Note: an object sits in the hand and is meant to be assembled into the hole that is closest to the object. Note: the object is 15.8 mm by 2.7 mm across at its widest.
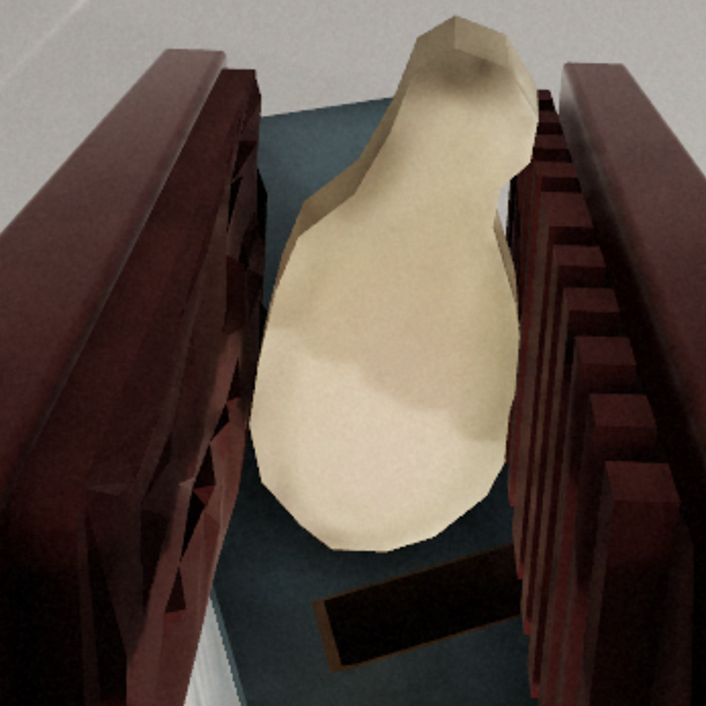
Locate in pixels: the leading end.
(366, 535)

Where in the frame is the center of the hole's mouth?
(458, 596)

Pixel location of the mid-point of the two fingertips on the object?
(389, 225)

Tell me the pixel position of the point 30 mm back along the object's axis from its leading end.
(449, 120)

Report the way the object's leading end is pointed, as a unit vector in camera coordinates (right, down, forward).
[-0.15, 0.84, 0.52]

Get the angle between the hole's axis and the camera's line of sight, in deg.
29 degrees

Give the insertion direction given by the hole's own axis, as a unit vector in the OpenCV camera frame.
[-0.11, 0.71, 0.70]

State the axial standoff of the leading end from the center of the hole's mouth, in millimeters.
6.3 mm

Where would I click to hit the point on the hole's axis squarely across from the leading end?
(472, 548)

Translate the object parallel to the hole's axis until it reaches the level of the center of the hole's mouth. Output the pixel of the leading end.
(357, 584)

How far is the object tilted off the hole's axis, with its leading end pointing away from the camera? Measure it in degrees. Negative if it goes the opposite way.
-13

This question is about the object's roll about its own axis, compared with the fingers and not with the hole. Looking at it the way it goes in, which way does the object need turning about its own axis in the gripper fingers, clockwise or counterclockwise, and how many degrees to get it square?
5° clockwise

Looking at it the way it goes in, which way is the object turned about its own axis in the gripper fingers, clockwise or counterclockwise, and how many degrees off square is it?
5° counterclockwise

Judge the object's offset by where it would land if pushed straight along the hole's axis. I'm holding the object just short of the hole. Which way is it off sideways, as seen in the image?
Left.

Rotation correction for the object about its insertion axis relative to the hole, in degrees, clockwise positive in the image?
-18

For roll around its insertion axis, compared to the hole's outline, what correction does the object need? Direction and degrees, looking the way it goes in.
Counterclockwise 18°

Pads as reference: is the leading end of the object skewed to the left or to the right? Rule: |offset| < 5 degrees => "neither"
Left
